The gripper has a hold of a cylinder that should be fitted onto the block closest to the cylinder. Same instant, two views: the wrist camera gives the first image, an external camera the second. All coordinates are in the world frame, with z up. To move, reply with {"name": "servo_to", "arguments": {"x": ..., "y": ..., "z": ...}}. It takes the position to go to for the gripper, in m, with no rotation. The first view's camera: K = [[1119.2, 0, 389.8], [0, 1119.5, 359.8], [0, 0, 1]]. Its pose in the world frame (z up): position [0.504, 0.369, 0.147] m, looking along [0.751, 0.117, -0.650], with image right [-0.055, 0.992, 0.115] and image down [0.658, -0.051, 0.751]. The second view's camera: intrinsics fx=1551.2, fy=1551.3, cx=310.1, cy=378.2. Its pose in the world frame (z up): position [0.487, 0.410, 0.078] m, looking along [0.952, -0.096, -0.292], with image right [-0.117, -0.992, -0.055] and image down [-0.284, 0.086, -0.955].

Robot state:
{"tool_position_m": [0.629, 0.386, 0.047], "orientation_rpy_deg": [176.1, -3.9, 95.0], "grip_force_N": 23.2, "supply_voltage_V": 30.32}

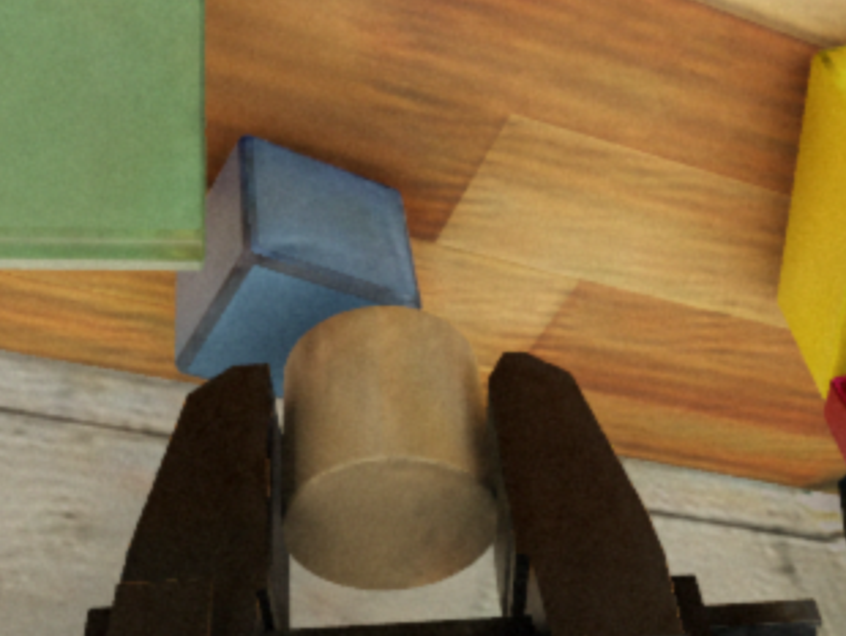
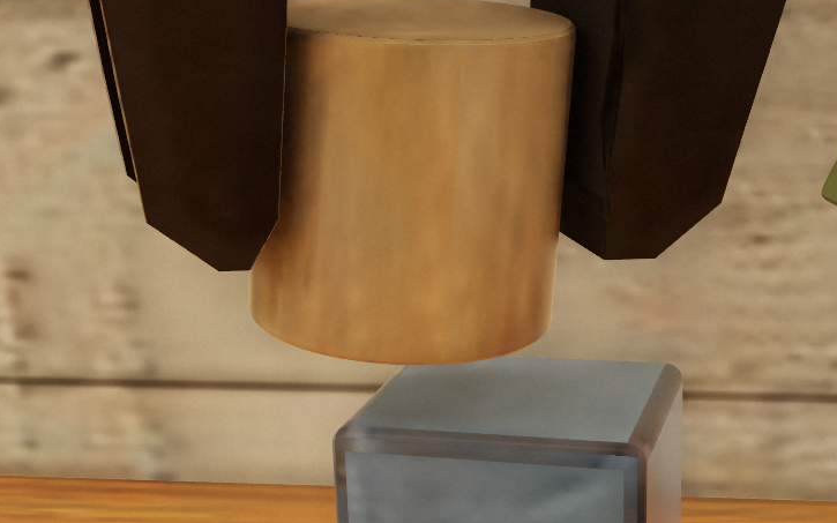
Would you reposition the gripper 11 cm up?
{"name": "servo_to", "arguments": {"x": 0.629, "y": 0.386, "z": 0.157}}
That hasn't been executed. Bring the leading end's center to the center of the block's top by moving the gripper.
{"name": "servo_to", "arguments": {"x": 0.632, "y": 0.374, "z": 0.037}}
